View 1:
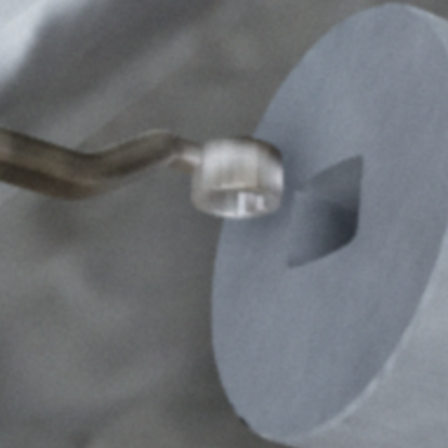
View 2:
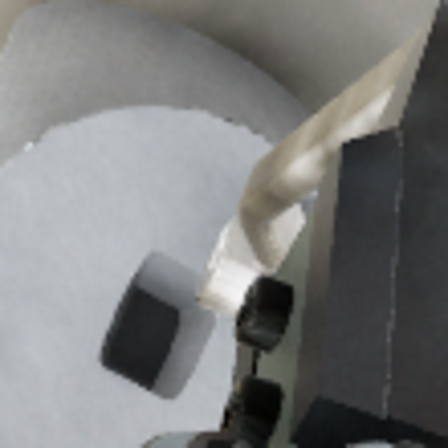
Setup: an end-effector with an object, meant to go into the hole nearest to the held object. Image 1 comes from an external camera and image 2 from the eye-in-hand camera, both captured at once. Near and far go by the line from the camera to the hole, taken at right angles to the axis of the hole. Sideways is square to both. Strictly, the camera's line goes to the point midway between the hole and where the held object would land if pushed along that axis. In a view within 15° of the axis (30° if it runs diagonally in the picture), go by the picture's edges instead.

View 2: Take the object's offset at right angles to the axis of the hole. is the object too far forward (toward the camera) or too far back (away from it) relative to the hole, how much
too far back, 8 mm
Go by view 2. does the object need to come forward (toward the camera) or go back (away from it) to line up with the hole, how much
forward, 8 mm
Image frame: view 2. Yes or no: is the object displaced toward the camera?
No
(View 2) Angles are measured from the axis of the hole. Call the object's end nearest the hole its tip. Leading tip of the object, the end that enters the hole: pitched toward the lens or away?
Toward the lens
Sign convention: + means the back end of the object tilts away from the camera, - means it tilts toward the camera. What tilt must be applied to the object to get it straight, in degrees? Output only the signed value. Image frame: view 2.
-3
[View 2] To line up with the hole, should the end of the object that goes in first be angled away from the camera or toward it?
away
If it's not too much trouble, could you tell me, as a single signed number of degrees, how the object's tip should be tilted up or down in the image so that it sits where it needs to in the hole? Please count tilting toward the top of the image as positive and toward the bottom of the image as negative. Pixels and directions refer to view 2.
+3°
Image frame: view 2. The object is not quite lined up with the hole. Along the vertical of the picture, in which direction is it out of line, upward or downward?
Upward
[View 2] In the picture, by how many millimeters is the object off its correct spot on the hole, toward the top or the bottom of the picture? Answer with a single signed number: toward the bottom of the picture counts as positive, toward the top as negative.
-1 mm
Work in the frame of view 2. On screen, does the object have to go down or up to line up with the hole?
Down
